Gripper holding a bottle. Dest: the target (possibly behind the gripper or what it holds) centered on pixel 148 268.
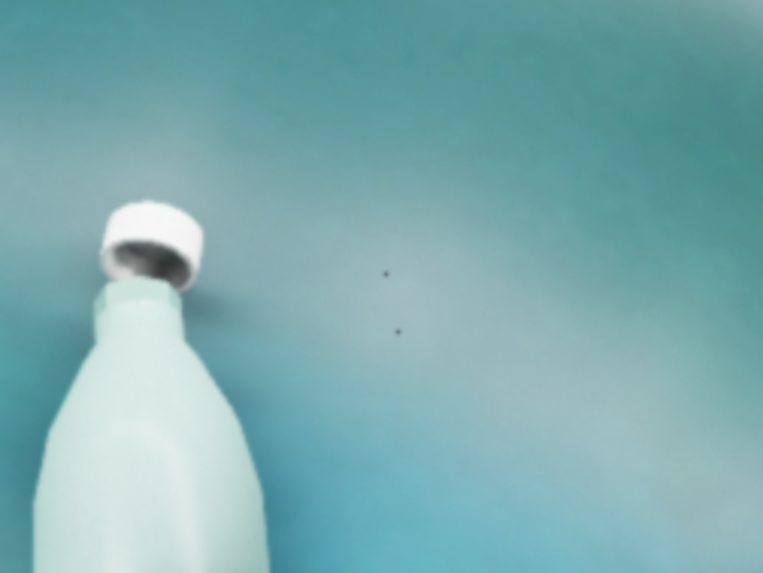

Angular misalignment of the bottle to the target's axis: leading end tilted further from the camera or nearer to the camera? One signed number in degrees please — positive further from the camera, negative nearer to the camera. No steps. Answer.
2

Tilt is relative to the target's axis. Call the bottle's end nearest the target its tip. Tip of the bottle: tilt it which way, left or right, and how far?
13° to the right

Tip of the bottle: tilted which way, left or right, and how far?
13° to the left

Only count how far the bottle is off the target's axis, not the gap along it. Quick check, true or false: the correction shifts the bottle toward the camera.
False
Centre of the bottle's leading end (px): (137, 300)
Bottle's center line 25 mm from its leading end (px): (141, 374)
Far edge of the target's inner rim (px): (143, 290)
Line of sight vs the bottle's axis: 56°
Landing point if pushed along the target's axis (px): (147, 252)
